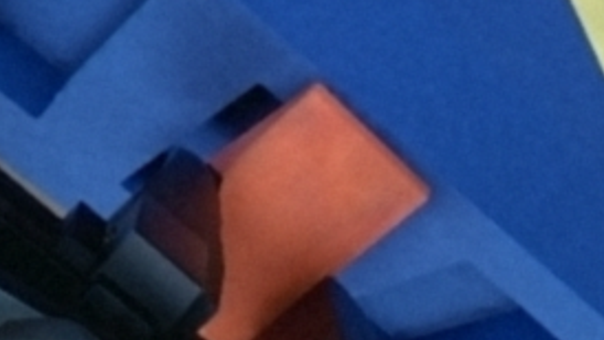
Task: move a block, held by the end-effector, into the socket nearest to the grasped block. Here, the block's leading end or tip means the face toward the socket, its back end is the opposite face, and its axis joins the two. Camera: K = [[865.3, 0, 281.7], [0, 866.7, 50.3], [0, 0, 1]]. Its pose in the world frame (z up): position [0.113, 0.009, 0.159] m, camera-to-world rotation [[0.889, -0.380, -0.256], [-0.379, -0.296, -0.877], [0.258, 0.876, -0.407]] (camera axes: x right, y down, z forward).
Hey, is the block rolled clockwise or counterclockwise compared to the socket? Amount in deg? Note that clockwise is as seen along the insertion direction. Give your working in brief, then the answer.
Across its leading end, its midline runs from x=224, y=145 to x=333, y=240
Matched to the socket, that would run from x=224, y=145 to x=333, y=240
So it's rolled about 0°
Answer: 0°

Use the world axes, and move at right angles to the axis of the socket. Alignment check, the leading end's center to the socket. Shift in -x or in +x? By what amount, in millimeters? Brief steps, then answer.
Move right ≈ -8.6 mm, along [0.63, -0.43, 0.65]
Move away from the camera ≈ 10.7 mm, along [-0.67, -0.73, 0.17]
x: -8.6 × 0.63 + 10.7 × -0.67 = -12.6 mm
Answer: 12.6 mm -x

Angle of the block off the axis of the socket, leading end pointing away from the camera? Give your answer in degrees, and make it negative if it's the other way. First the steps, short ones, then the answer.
If it were straight, the block would be seen about 56° from end-on
It's seen about 51° from end-on
Its back end leans 56 - 51 = 5° toward the camera, so its leading end points away from the camera
Answer: 5

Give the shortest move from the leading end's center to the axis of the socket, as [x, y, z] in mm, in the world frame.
[-12.6, -4.1, -3.8]

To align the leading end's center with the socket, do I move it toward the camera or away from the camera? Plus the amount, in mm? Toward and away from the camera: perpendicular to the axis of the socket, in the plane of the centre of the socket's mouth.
10.7 mm away

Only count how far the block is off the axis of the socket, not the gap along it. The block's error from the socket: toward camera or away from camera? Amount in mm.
Toward camera, 10.7 mm.

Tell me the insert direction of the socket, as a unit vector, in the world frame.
[0.40, -0.54, -0.74]

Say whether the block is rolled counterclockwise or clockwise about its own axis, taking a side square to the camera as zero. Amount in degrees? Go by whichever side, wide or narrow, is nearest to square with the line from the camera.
21° clockwise

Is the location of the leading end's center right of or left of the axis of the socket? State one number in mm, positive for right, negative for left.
8.6

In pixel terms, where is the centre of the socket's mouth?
x=236, y=184

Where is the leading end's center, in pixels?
x=279, y=193

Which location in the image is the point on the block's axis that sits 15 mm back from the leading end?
x=250, y=251

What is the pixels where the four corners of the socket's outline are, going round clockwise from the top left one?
x=118, y=184, x=258, y=82, x=380, y=185, x=219, y=263

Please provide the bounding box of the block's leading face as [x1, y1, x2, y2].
[151, 79, 435, 282]

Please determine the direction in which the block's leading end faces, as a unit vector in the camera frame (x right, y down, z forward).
[0.35, -0.58, 0.73]

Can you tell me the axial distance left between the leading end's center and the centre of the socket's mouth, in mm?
4.1
